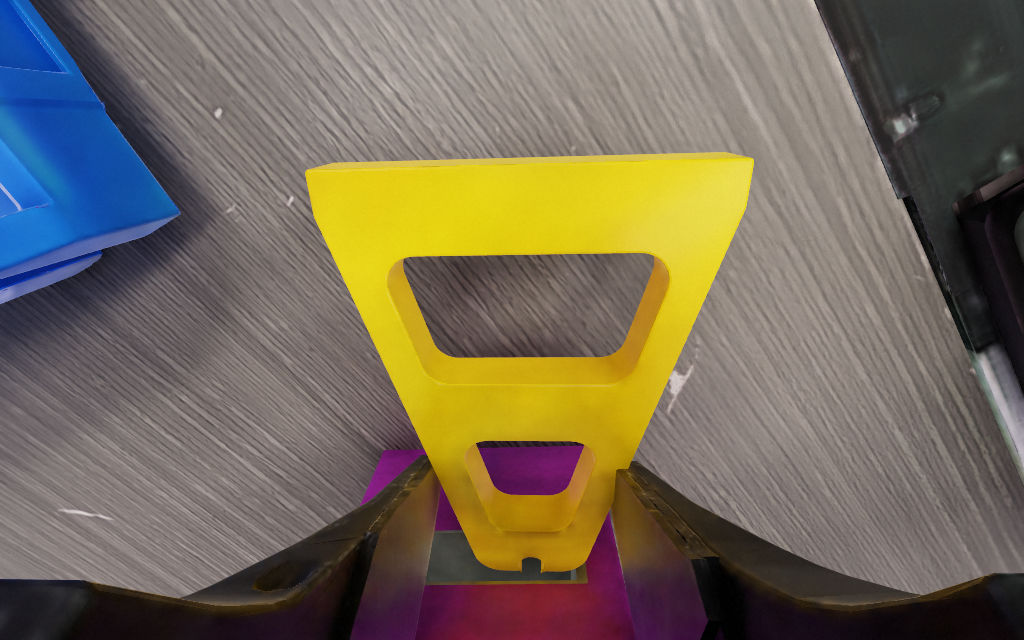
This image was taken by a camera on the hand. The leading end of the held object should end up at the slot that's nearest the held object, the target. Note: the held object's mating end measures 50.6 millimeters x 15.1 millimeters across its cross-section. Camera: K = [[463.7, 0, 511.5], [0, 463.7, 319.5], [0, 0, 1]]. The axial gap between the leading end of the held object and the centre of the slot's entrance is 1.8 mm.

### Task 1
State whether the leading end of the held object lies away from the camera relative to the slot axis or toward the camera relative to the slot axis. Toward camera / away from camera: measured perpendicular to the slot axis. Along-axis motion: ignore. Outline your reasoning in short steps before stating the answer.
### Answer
Leading end at (531, 552), slot at (493, 555)
Gap along the axis ≈ 1.8 mm
Pushed straight in, it lands at (531, 556)
Its miss has a component of 4.1 px toward the camera
Scale that way ≈ 2.54 px/mm
Offset = 4.1 / 2.54 = 1.6 mm
Answer: Toward
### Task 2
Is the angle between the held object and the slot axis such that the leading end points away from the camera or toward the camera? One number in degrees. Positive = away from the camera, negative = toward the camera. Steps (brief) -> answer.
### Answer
Leading end at (531, 552)
50 mm back along its center line: (529, 431)
If it were straight, that would be at (526, 428)
The difference has a component of 2.4 px toward the camera
At about 2.1 px/mm, that's 2.4 / 2.1 = 1.1 mm
Its rear end leans asin(1.1 / 50) = 1° that way, so its leading end points away from the camera
Answer: 1
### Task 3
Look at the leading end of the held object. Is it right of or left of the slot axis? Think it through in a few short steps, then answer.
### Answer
Leading end at (531, 552), slot at (493, 555)
Gap along the axis ≈ 1.8 mm
Pushed straight in, it lands at (531, 556)
Its miss has a component of 38.5 px right
Scale that way ≈ 2.97 px/mm
Offset = 38.5 / 2.97 = 13.0 mm
Answer: Right
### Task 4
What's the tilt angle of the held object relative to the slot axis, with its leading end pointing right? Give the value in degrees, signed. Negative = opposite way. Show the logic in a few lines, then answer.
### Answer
Leading end at (531, 552)
50 mm back along its center line: (529, 431)
If it were straight, that would be at (526, 428)
The difference has a component of 2.6 px right
At about 3.43 px/mm, that's 2.6 / 3.43 = 0.8 mm
Its rear end leans asin(0.8 / 50) = 1° that way, so its leading end points left
Answer: -1
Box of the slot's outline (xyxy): [406, 531, 577, 581]
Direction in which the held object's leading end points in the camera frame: [0.03, 0.91, 0.41]
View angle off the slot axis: 40 degrees
